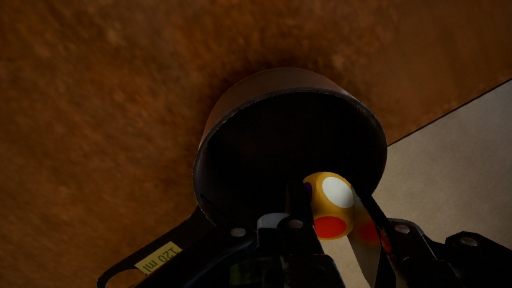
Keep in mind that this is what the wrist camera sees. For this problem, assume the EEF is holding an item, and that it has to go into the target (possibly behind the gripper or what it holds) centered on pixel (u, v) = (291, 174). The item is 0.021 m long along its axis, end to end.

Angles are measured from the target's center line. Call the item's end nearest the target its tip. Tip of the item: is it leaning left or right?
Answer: Right.
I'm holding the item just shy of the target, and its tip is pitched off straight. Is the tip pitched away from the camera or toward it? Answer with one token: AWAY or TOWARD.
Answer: TOWARD
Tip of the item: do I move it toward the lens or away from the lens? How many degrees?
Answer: Away from the lens, 9.2°
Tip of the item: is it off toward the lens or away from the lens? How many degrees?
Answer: Toward the lens, 9.2°
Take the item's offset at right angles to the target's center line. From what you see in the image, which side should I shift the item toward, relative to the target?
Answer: The left
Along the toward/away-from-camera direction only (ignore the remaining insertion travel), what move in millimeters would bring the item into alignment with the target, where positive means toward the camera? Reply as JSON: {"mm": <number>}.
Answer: {"mm": 10.1}
